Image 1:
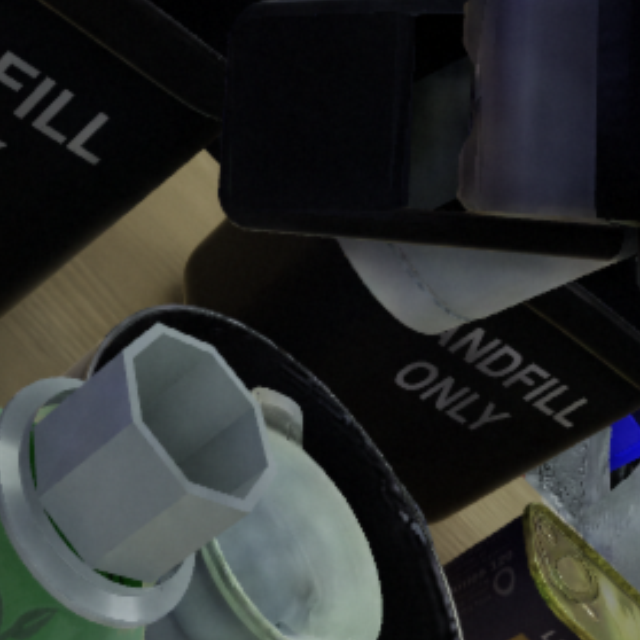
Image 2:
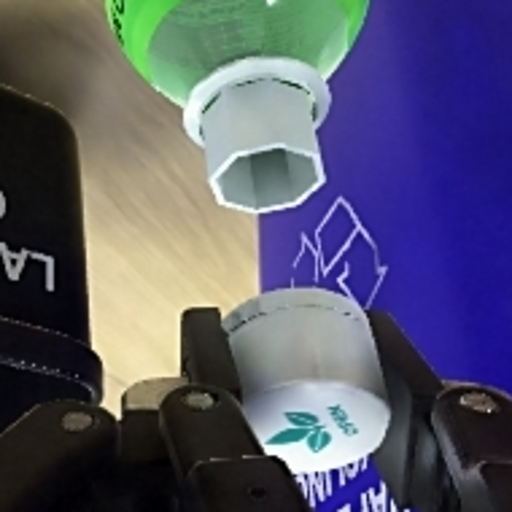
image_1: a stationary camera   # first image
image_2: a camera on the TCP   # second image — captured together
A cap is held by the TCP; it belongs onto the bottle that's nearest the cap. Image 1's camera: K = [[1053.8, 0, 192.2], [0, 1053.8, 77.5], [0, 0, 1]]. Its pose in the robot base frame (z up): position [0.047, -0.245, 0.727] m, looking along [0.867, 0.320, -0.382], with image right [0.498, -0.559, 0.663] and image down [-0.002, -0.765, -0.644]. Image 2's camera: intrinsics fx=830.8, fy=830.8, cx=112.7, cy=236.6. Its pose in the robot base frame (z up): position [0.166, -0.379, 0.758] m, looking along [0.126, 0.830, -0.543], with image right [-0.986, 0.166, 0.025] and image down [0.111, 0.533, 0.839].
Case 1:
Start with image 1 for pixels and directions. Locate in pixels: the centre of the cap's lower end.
x=377, y=202
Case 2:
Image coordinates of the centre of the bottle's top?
x=201, y=412
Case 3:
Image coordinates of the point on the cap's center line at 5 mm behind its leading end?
x=418, y=182
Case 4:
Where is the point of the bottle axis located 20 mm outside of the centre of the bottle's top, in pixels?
x=322, y=317
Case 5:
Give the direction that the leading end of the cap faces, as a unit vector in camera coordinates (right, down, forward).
[-0.77, 0.45, 0.45]
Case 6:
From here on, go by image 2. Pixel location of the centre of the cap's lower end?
x=290, y=338
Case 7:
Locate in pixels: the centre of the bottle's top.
x=267, y=180
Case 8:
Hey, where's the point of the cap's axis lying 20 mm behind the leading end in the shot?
x=306, y=427
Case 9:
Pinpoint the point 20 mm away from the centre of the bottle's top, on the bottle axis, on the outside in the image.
x=280, y=262
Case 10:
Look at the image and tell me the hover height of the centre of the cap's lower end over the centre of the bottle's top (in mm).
33.4 mm
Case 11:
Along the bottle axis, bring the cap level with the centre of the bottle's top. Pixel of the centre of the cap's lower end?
x=268, y=196
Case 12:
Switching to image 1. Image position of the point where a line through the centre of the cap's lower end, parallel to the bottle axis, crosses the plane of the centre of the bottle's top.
x=173, y=370
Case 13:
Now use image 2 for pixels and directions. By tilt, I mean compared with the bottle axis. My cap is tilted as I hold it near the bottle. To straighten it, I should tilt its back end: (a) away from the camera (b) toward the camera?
a
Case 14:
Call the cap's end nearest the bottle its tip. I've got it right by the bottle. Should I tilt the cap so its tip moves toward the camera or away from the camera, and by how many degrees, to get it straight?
Tip toward the camera, 13°
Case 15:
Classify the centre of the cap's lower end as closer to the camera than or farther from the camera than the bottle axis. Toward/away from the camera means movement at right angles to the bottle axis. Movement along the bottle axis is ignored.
Farther
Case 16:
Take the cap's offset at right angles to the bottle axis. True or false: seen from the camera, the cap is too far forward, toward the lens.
False
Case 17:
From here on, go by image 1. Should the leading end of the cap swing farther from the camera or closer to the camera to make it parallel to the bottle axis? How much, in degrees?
Closer, 2°
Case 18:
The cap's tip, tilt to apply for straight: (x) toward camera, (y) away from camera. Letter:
x
